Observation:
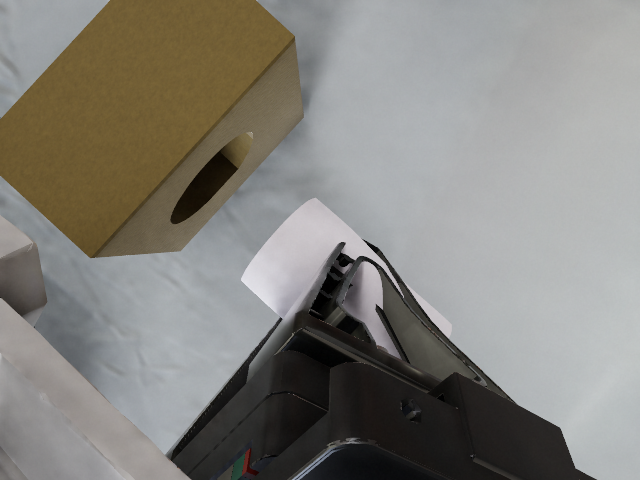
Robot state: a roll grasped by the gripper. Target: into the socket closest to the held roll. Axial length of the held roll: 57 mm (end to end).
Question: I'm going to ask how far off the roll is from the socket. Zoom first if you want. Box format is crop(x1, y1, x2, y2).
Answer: crop(90, 40, 480, 430)
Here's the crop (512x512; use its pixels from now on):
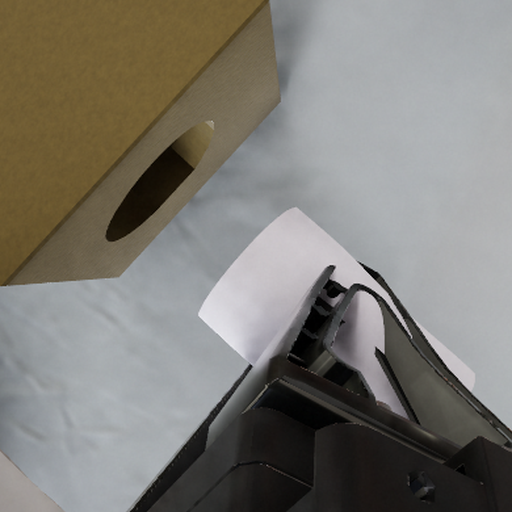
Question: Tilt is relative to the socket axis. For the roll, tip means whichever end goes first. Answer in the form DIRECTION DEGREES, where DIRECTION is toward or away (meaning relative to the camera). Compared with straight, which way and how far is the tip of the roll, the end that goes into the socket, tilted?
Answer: away 5
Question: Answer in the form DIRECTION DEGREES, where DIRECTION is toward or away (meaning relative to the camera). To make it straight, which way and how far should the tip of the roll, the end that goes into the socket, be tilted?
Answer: toward 5
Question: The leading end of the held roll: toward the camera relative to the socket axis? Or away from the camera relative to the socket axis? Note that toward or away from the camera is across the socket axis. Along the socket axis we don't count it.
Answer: Away
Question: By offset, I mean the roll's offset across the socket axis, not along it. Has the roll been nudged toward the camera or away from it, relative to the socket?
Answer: Away from it
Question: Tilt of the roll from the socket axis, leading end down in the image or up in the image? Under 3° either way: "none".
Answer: none
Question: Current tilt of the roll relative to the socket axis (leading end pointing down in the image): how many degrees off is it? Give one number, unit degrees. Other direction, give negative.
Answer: 0
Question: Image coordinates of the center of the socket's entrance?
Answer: (161,182)
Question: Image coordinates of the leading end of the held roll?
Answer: (248,262)
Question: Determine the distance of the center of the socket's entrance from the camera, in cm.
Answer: 17.6 cm
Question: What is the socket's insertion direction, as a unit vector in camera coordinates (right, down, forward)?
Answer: [-0.74, -0.68, 0.00]
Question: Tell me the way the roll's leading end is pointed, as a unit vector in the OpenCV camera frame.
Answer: [-0.74, -0.67, 0.08]
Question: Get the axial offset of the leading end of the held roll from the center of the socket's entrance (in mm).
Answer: 27.8 mm
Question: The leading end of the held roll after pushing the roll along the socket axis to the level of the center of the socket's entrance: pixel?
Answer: (163,184)
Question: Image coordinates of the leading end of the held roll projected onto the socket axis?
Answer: (247,262)
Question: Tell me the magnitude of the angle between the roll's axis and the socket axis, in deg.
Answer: 5°
